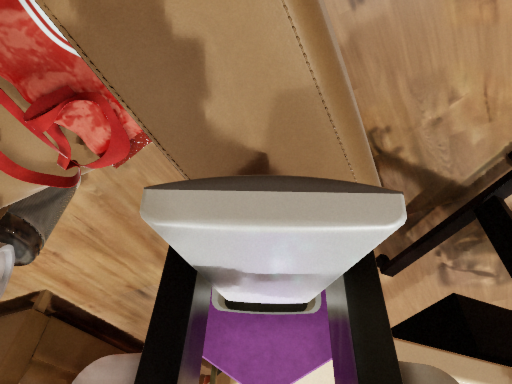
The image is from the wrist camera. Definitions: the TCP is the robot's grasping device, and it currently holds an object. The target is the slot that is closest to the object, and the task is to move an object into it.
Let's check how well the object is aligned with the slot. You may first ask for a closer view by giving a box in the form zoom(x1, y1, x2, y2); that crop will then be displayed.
zoom(170, 200, 350, 380)
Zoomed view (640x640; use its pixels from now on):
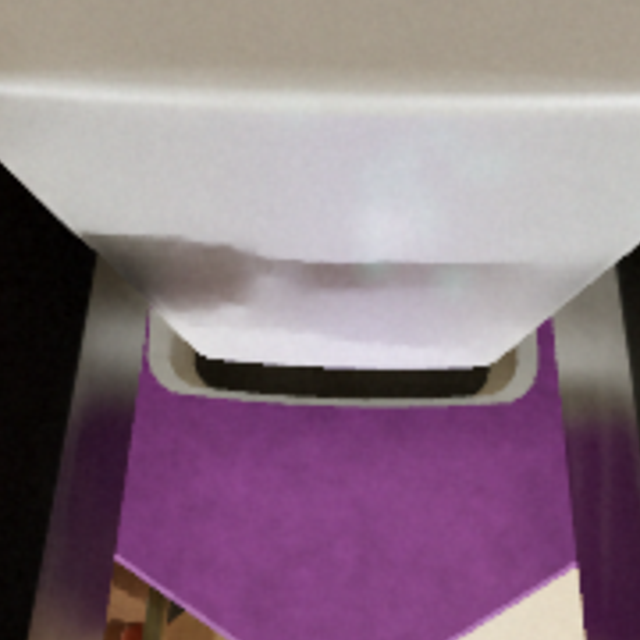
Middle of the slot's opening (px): (342, 336)
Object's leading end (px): (346, 329)
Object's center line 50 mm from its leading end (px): (350, 237)
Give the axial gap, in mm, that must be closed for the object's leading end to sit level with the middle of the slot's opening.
Unclear when looking along the axis: roughly 0 to 14 mm. A look from the side would help.
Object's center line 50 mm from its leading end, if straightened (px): (351, 280)
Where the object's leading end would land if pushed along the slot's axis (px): (346, 333)
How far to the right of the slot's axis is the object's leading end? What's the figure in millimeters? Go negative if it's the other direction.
0
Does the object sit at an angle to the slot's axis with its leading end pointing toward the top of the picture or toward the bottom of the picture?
Down
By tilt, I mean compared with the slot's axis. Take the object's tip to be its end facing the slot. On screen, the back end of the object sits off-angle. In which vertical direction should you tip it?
Down
